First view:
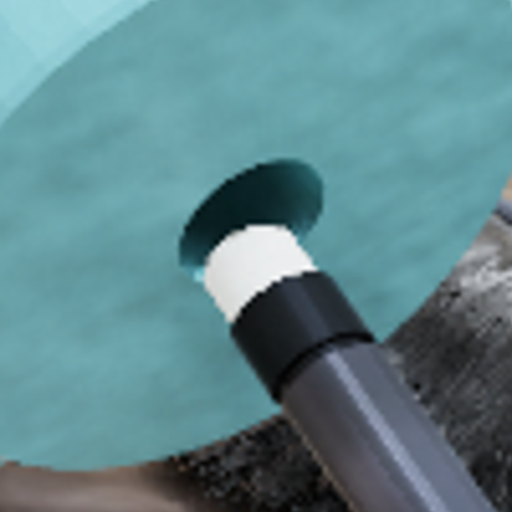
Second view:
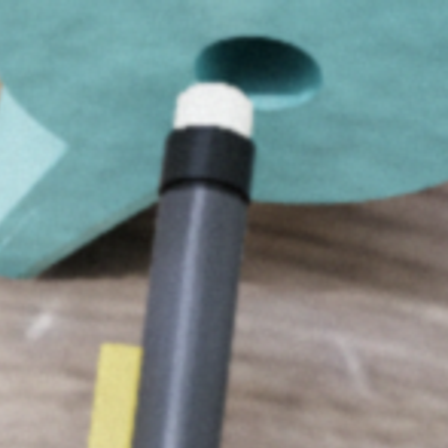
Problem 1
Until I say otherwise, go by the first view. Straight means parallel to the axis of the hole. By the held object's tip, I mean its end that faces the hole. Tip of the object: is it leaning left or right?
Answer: Right.

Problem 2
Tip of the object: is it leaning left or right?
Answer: Right.

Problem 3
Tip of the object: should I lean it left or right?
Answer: Left.

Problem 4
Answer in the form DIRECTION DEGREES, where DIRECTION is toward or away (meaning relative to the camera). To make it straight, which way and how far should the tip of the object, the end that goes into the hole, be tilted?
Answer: away 3

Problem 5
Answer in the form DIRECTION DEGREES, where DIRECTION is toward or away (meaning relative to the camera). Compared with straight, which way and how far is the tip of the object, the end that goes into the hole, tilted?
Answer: toward 3

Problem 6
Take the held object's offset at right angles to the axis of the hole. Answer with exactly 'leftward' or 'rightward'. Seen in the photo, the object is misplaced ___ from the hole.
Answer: leftward

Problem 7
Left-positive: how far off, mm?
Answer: 1.7 mm

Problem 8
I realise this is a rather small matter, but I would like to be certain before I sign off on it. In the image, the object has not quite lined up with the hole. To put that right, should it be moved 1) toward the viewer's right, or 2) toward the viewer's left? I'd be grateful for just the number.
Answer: 1

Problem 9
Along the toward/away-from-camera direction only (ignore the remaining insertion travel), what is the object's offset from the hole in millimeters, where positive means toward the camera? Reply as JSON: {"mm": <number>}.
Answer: {"mm": 2.7}

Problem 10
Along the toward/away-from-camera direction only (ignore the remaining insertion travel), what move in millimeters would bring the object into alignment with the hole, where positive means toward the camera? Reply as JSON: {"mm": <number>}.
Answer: {"mm": -2.7}

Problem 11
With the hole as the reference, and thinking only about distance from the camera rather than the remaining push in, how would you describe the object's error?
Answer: Closer to the camera than the target
